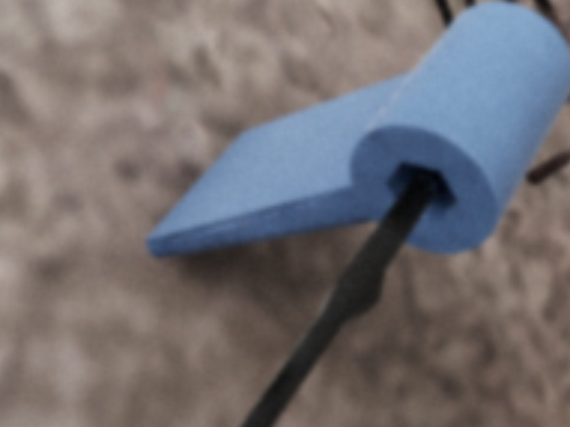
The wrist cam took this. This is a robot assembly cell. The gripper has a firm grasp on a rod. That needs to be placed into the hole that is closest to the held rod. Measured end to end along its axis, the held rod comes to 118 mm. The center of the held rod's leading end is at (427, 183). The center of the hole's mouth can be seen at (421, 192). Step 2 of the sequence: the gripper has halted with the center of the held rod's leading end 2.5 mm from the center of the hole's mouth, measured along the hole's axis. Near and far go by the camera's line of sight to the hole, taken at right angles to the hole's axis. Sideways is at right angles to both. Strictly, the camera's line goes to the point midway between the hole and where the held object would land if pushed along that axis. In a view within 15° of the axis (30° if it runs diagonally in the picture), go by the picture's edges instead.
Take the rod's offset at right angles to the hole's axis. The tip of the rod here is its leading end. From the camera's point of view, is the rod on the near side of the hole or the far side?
The near side.
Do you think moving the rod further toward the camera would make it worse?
Yes
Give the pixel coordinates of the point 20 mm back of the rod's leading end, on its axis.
(352, 288)
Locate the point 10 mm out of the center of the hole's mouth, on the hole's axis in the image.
(387, 243)
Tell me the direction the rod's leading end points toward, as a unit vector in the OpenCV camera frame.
[0.42, -0.63, 0.65]
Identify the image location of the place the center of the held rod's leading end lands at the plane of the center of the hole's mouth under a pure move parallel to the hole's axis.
(435, 171)
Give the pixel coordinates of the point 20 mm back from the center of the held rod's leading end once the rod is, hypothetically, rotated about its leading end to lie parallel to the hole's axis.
(351, 296)
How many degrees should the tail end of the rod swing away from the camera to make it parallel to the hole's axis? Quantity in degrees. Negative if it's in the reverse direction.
3.8
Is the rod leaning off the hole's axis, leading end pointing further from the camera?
yes
